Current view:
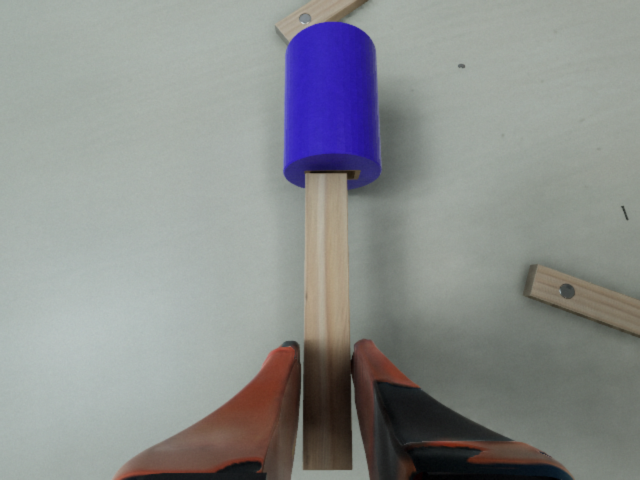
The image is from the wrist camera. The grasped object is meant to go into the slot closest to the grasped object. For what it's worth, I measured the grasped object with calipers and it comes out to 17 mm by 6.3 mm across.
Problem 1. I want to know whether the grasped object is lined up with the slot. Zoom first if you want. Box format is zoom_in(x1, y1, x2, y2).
zoom_in(230, 110, 450, 330)
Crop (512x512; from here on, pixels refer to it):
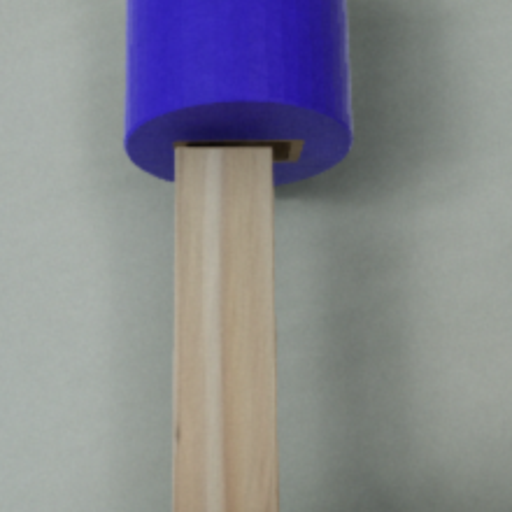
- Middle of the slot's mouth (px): (237, 151)
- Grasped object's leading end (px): (223, 152)
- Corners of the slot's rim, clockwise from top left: (184, 143), (292, 141), (287, 160), (186, 161)
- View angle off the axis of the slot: 67.7°
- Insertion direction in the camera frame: [-0.01, -0.98, 0.18]
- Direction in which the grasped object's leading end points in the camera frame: [0.00, -0.98, 0.19]
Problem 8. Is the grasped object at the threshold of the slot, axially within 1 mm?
No
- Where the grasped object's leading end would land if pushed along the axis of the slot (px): (223, 138)
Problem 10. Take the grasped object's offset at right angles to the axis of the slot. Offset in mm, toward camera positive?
6.4 mm
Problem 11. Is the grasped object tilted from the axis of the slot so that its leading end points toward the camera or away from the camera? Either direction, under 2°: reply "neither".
neither
